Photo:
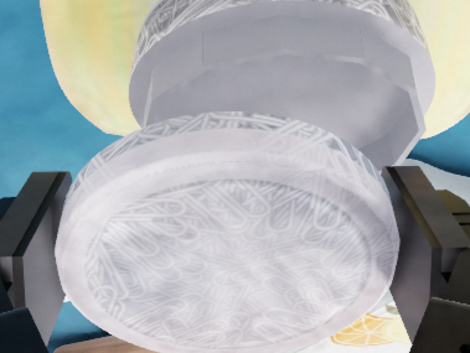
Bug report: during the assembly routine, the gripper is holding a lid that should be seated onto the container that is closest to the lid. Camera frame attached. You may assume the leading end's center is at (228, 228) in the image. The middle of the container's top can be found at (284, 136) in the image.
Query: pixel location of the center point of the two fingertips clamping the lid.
(228, 217)
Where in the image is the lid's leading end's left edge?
(64, 236)
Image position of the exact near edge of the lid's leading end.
(220, 111)
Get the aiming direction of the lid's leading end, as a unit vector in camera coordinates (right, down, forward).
[-0.04, -0.61, 0.79]
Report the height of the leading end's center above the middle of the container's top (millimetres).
16.0 mm
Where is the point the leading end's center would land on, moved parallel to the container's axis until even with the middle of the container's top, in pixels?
(228, 155)
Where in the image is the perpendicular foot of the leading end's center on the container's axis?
(288, 211)
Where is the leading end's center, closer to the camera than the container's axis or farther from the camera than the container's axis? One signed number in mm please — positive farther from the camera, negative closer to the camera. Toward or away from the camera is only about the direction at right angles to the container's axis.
6.7
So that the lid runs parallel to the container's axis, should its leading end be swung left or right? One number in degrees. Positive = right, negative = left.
1
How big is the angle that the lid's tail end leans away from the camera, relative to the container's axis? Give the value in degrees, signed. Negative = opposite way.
-12
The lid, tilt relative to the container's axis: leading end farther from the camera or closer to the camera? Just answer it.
Farther
